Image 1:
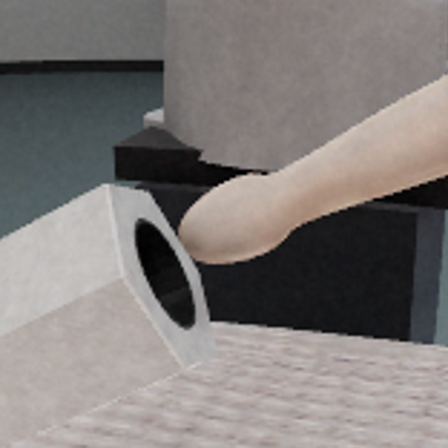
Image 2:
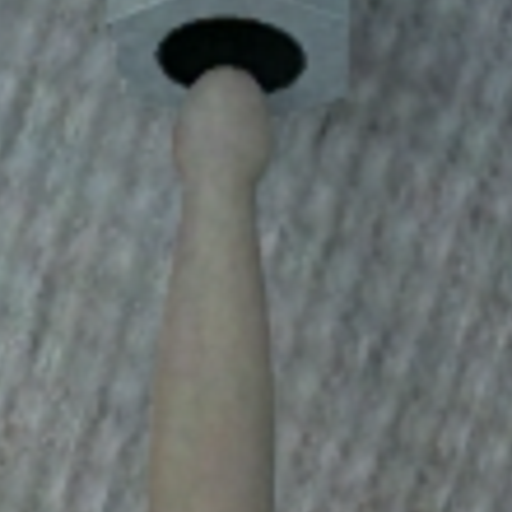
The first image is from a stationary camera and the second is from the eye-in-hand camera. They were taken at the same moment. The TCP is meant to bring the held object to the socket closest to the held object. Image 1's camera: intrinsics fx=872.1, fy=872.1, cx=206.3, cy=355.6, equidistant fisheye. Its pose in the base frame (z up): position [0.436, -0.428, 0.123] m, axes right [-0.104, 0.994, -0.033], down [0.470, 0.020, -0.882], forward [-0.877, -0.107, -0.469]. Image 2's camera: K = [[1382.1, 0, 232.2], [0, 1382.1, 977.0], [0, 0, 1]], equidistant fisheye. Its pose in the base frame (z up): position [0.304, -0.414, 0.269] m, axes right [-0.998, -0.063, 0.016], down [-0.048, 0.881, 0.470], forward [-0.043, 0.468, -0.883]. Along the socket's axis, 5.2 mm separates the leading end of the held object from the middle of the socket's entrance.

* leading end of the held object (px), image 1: (183, 244)
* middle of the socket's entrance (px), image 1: (166, 273)
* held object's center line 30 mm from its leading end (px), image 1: (352, 169)
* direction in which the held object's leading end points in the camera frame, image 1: [-0.89, 0.37, 0.28]
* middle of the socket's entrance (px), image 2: (230, 58)
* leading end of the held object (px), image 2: (227, 74)
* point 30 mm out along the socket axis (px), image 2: (219, 235)
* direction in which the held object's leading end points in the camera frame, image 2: [0.03, -1.00, -0.05]
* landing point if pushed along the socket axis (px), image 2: (229, 45)
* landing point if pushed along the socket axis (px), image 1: (156, 257)
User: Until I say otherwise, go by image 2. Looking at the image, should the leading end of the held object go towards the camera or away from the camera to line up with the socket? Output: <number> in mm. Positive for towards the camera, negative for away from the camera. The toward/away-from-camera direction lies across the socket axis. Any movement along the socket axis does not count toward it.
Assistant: -3.3
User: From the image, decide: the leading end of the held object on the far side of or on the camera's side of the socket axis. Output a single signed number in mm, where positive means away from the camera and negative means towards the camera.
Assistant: -3.3
